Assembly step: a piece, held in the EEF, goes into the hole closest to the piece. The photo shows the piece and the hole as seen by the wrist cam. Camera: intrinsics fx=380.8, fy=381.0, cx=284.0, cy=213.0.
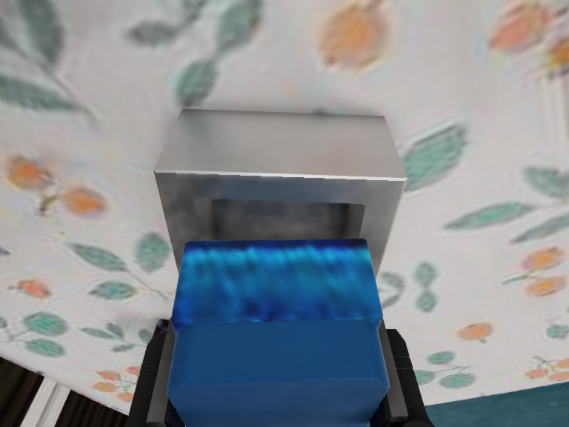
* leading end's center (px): (276, 287)
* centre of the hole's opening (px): (278, 258)
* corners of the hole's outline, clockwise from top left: (192, 197), (366, 203), (343, 305), (210, 300)
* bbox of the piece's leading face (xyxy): [184, 235, 367, 326]
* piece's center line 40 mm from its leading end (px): (279, 388)
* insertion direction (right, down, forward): [0.02, -0.66, 0.75]
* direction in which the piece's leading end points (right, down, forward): [-0.03, -0.72, 0.69]
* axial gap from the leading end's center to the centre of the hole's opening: 14.7 mm
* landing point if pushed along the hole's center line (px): (278, 260)
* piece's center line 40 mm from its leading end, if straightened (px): (272, 384)
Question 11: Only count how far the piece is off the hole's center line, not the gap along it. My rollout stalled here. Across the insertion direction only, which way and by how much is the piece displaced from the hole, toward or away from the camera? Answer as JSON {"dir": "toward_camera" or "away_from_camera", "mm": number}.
{"dir": "away_from_camera", "mm": 1.0}
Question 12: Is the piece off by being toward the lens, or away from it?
Away from the lens, 1.0 mm.
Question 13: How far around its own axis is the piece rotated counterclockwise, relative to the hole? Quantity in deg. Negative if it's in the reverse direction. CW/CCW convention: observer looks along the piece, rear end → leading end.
+1
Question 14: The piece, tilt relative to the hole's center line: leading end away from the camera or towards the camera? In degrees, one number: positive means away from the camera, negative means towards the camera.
-5
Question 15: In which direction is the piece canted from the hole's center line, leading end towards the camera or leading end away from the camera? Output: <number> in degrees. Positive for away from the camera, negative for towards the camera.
-5
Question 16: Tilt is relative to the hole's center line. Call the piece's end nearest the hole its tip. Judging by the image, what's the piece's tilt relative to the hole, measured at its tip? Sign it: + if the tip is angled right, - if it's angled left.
-3°
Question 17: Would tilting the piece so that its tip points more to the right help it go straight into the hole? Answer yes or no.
yes
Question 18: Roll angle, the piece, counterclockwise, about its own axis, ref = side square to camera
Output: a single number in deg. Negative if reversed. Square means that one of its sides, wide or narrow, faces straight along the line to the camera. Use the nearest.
-1
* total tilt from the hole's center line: 6 deg
